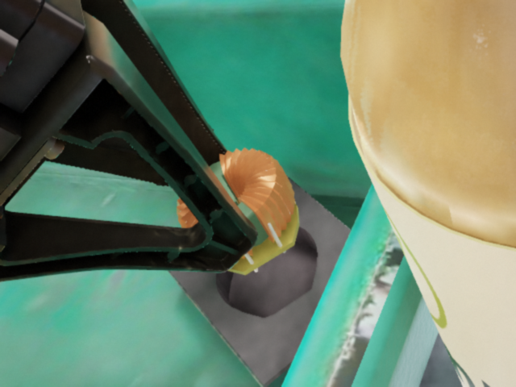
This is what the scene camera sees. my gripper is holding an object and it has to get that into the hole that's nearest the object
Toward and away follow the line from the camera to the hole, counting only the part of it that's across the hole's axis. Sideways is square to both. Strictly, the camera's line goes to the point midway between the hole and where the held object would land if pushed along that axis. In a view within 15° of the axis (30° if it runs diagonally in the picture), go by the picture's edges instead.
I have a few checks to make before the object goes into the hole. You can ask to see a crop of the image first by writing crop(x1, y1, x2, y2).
crop(110, 117, 380, 387)
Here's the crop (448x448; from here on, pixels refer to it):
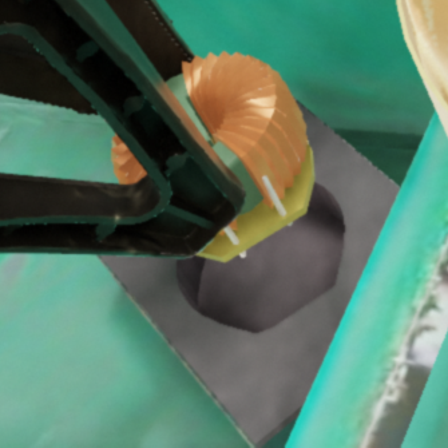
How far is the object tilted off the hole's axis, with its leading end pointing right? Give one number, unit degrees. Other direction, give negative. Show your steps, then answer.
Leading end at [229, 177]
10 mm back along its center line: [205, 137]
If it were straight, that would be at [205, 137]
The difference has a component of 0.3 px left
At about 6.31 px/mm, that's 0.3 / 6.31 = 0.0 mm
Its top leans asin(0.0 / 10) = 0° that way
Answer: 0
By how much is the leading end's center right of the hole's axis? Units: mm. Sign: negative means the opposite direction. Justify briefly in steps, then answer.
Leading end at [229, 177], hole at [258, 246]
Gap along the axis ≈ 18.5 mm
Pushed straight in, it lands at [271, 244]
Its miss has a component of 11.5 px right
Scale that way ≈ 5.83 px/mm
Offset = 11.5 / 5.83 = 2.0 mm
Answer: +2.0
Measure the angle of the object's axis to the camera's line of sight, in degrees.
47
